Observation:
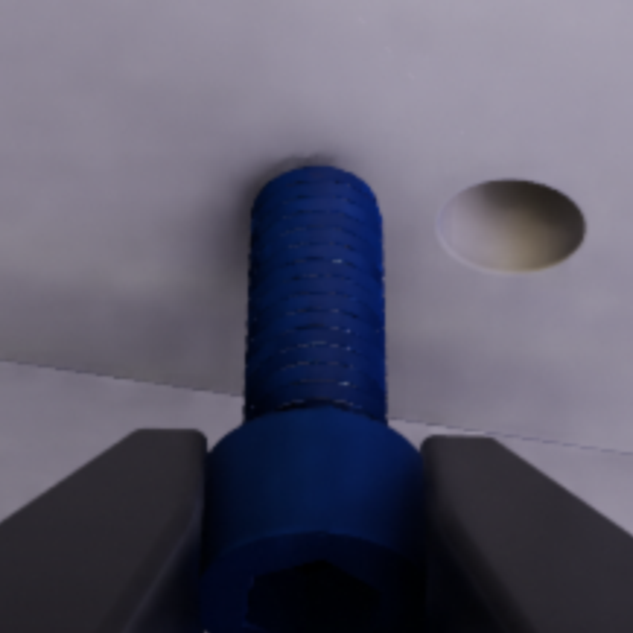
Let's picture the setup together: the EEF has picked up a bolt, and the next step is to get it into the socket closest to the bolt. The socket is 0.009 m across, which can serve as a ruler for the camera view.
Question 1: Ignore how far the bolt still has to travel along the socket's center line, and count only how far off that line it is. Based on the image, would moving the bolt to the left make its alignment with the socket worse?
Yes
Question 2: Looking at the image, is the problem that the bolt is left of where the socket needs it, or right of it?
It's left of it.
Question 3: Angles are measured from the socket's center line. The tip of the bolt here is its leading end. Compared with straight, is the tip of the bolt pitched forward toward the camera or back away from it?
The tip is pitched back away from the camera.
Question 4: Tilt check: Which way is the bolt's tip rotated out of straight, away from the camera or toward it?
The tip is rotated 5° away from the camera.
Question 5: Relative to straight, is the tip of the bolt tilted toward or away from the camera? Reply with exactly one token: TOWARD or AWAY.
AWAY
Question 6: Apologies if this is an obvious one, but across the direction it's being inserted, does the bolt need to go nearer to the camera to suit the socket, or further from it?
further
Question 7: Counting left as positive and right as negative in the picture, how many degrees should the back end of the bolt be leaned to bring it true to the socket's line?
4°
